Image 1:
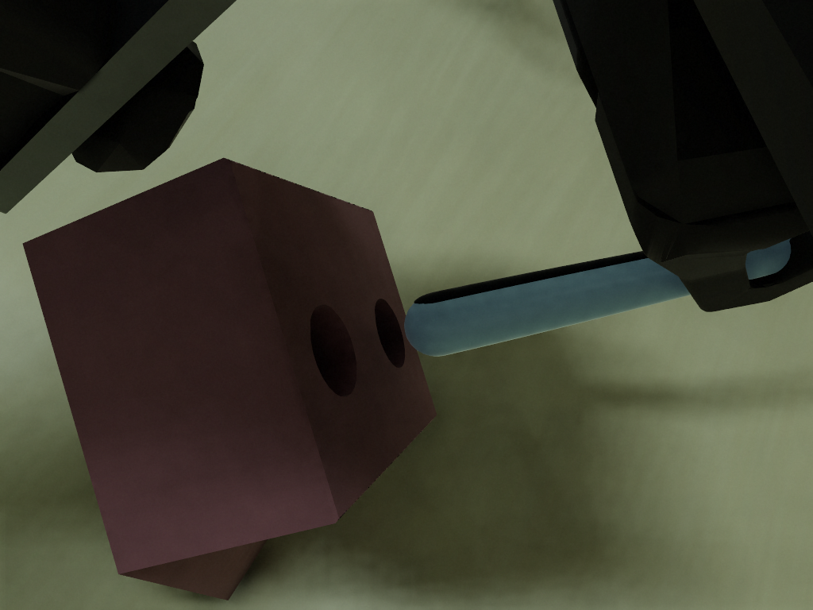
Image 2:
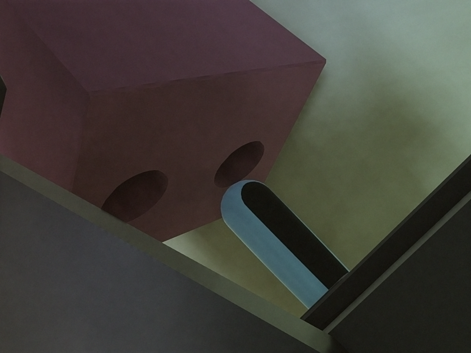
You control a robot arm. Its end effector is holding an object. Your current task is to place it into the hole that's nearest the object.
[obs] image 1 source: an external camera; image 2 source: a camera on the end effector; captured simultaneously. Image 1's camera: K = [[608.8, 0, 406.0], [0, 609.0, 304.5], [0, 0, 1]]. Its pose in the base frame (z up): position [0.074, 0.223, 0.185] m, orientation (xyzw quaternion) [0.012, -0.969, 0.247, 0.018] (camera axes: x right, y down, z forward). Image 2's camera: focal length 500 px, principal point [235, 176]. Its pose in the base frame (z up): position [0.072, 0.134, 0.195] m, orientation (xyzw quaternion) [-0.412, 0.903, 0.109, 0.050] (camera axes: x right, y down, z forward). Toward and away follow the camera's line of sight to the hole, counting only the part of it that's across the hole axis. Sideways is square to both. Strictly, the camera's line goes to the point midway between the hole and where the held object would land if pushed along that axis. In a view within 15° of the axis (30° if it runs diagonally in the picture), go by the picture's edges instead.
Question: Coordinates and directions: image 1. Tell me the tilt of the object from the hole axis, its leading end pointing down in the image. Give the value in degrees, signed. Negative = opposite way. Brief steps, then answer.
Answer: Leading end at [405, 331]
50 mm back along its center line: [653, 281]
If it were straight, that would be at [651, 254]
The difference has a component of 27.1 px down in the image
At about 5.25 px/mm, that's 27.1 / 5.25 = 5.2 mm
Its back end leans asin(5.2 / 50) = 6° that way, so its leading end points up in the image
So: -6
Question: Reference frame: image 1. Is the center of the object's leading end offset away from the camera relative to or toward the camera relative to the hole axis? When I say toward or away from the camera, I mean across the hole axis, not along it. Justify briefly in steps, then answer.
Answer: Image 1: leading end at [405, 331], hole at [390, 332]
Image 2: leading end at [230, 187], hole at [239, 164]
Let g be the gap along the axis, d the offset away from image 1's camera, and s the offset downward in image 1
s ≈ 0.7 mm
In image 1 it looks 3.0 mm out along the axis: 0.96 g + 0.29 d = 3.0
In image 2 it looks 5.9 mm across the axis (down is positive): -0.64 d + 0.76 s = 5.9
Solving: g = 5.7 mm, d = -8.4 mm
So: toward
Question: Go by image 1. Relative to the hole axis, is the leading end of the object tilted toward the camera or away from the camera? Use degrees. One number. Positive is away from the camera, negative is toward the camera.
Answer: -6
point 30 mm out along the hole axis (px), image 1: [520, 292]
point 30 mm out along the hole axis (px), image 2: [317, 242]
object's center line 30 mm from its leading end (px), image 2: [313, 275]
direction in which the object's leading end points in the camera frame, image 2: [-0.66, -0.69, 0.29]
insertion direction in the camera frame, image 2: [-0.63, -0.65, 0.43]
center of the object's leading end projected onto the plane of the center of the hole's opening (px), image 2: [217, 173]
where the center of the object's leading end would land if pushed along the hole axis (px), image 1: [380, 339]
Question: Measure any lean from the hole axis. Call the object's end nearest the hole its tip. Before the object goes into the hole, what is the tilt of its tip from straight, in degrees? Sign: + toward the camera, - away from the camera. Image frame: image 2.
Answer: +8°
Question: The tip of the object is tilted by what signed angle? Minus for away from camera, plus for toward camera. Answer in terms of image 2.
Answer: +8°
